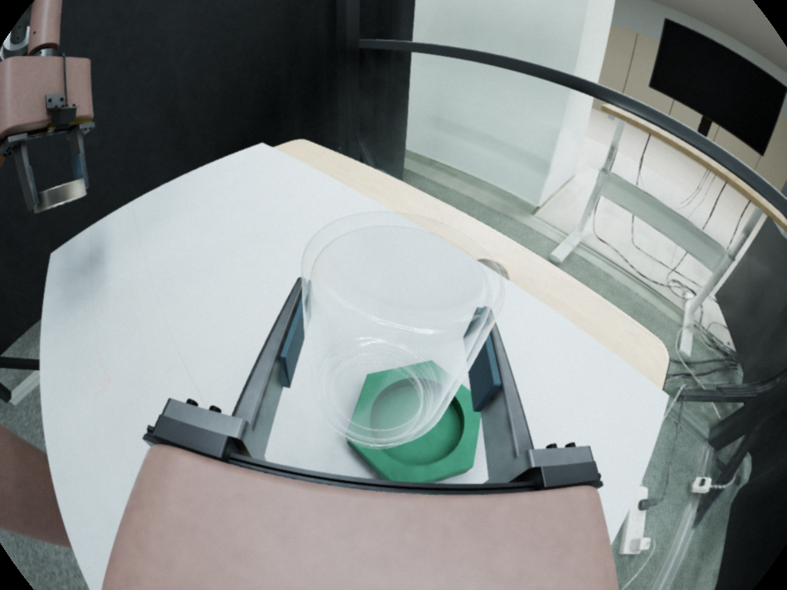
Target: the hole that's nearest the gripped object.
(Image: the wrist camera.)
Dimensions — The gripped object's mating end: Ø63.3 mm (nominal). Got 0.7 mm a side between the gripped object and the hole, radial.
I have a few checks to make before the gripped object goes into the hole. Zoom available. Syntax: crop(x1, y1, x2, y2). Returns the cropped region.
crop(250, 180, 630, 560)
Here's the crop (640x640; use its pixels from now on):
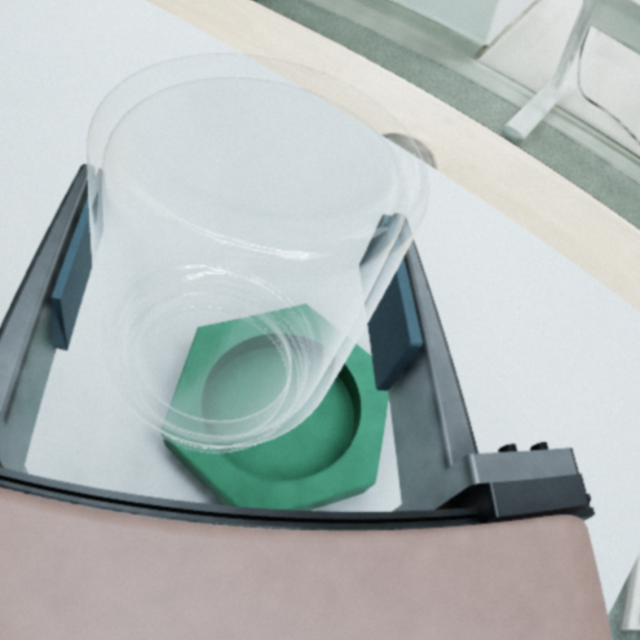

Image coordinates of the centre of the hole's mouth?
[282, 403]

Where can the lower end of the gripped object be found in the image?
[210, 374]

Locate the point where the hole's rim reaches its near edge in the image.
[273, 480]

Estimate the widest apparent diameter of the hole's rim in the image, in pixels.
160 px

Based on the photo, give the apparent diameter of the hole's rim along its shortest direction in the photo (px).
146 px

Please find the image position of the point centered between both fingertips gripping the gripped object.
[241, 220]

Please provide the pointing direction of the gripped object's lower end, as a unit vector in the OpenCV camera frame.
[-0.16, 0.75, 0.64]

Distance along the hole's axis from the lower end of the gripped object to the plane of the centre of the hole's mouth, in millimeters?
31.2 mm

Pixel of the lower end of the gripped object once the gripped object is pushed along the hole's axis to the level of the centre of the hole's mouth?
[211, 404]

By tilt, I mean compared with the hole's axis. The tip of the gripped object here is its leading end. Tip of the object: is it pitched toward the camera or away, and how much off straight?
Toward, 7°

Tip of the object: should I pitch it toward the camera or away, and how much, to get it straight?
Away, 7°

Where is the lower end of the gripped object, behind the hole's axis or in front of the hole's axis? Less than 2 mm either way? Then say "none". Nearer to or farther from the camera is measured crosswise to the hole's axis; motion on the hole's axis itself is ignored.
in front

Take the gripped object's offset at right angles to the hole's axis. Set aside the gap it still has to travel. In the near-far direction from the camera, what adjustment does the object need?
Move it farther from the camera.

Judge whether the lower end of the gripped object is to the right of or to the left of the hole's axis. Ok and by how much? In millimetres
left, 27.7 mm

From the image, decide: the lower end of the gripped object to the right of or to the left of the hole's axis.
left

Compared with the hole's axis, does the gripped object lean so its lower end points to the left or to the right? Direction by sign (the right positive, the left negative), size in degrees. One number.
-6

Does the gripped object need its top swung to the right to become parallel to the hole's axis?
no

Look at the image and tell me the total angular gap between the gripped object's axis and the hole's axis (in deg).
10°
